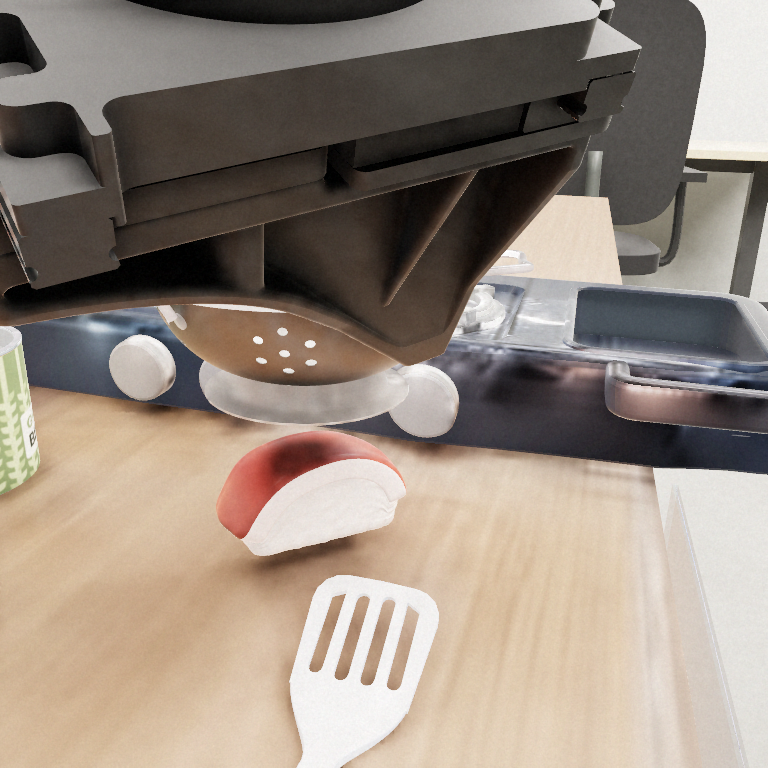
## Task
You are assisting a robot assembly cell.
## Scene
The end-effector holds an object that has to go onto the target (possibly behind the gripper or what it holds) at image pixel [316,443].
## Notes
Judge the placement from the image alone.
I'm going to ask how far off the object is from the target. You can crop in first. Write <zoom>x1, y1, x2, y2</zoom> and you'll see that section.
<zoom>120, 230, 450, 560</zoom>
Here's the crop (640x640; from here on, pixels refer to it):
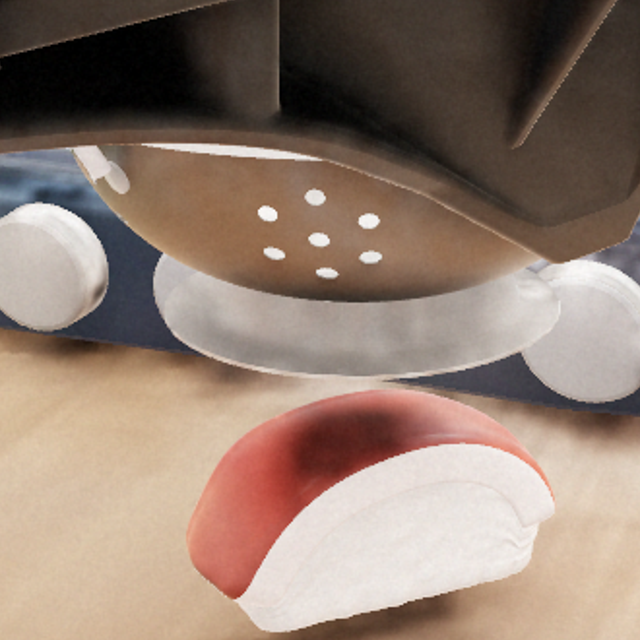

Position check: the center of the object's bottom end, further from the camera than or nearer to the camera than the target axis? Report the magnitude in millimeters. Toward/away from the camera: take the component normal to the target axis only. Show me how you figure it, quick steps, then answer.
Lower end at [364, 306], target at [381, 413]
Gap along the axis ≈ 19.8 mm
Pushed straight on, it lands at [365, 422]
Its miss has a component of 8.8 px nearer to the camera
Scale that way ≈ 2.62 px/mm
Offset = 8.8 / 2.62 = 3.4 mm
Answer: 3.4 mm nearer

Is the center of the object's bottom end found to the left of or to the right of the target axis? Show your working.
Lower end at [364, 306], target at [381, 413]
Gap along the axis ≈ 19.8 mm
Pushed straight on, it lands at [365, 422]
Its miss has a component of 16.0 px to the left
Scale that way ≈ 6.27 px/mm
Offset = 16.0 / 6.27 = 2.6 mm
Answer: left

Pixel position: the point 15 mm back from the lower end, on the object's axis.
[363, 213]

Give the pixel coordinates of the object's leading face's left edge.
[165, 308]

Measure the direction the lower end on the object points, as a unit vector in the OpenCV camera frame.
[-0.02, 0.94, 0.35]

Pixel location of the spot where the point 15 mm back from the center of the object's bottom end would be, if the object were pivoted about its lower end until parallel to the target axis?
[363, 213]
